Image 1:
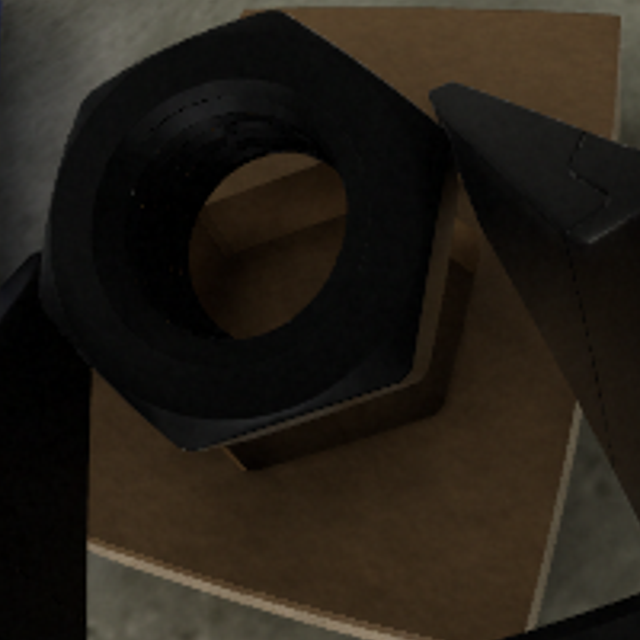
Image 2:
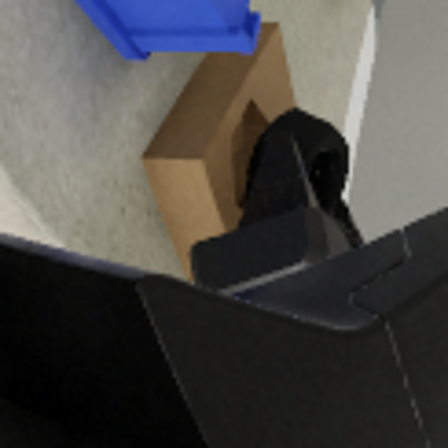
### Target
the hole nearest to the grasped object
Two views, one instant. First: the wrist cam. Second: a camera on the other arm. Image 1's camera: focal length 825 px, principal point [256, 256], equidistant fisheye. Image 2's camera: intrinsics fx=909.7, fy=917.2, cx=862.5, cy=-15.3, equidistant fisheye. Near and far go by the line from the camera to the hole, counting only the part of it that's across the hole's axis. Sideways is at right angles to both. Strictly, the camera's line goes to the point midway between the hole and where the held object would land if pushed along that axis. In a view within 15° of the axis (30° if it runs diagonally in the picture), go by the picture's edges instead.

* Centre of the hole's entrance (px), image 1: [305, 298]
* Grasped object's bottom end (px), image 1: [282, 252]
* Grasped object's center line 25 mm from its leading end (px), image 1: [234, 224]
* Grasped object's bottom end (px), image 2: [277, 161]
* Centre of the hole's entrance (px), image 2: [254, 163]
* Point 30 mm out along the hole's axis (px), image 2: [306, 164]
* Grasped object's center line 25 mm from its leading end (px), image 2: [314, 180]
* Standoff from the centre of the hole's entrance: 13.5 mm
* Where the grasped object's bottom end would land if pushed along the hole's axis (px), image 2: [254, 161]
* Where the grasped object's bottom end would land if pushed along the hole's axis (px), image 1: [305, 292]

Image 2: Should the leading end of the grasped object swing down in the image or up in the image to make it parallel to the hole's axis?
Down

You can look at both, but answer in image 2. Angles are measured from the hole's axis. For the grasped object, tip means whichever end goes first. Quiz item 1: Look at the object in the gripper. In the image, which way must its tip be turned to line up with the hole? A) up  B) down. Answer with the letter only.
B

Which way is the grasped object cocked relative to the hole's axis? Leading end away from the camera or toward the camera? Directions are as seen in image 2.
Away

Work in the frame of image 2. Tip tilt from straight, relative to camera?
13° away from the camera.
